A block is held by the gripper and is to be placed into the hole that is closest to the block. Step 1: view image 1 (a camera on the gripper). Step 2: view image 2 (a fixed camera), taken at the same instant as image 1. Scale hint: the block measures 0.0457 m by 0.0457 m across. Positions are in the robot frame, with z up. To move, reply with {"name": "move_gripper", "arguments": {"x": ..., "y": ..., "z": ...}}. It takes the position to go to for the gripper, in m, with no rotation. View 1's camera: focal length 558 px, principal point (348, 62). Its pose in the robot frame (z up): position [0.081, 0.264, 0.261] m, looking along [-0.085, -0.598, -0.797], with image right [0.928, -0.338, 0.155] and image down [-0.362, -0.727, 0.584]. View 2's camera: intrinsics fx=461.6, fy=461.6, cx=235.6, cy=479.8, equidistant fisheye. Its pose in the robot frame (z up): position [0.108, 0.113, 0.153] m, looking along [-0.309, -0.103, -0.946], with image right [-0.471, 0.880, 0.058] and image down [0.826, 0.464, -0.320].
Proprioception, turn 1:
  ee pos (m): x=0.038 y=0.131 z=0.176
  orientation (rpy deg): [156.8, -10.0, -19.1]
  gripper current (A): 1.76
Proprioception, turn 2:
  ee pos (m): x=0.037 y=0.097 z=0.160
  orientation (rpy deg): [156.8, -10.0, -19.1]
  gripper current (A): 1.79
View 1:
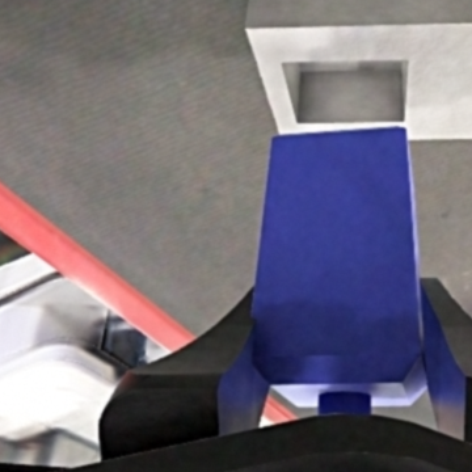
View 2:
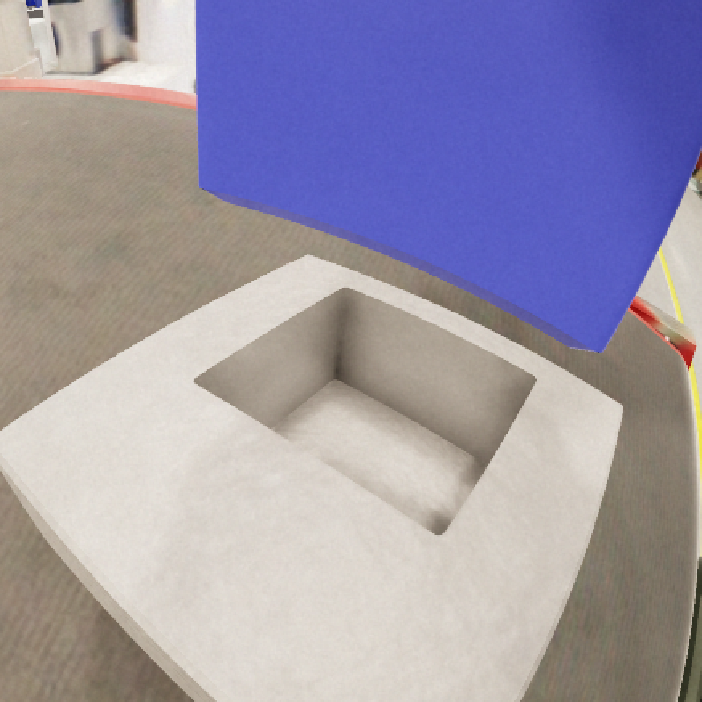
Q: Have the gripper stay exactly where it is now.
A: {"name": "move_gripper", "arguments": {"x": 0.037, "y": 0.097, "z": 0.160}}
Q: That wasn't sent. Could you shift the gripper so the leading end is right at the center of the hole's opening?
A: {"name": "move_gripper", "arguments": {"x": 0.043, "y": 0.101, "z": 0.129}}
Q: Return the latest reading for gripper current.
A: 1.79 A
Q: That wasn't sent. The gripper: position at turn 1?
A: x=0.038 y=0.131 z=0.176
